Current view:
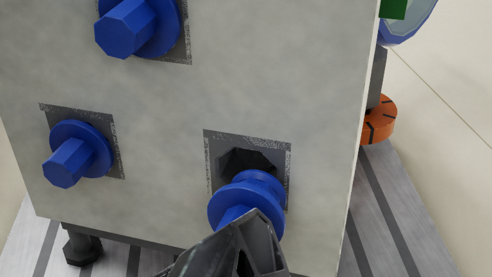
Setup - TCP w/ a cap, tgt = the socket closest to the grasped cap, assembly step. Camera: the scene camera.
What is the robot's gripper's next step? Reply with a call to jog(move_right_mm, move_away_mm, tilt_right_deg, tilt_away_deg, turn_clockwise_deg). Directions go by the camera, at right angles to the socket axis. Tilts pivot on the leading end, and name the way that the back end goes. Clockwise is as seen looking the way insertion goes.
jog(-5.6, -1.7, 3, 5, 0)

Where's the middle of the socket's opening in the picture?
(246, 174)

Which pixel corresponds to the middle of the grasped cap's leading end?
(259, 190)

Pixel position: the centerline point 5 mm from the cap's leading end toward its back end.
(255, 200)

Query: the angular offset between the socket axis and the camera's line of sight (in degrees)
43

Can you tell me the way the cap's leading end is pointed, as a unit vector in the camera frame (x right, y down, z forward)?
[0.30, -0.47, 0.83]

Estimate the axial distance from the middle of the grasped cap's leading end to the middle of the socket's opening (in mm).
2.5

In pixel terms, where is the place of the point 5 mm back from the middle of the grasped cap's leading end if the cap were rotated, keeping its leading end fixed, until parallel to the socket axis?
(255, 201)

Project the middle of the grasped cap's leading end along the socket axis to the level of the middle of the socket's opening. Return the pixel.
(261, 185)
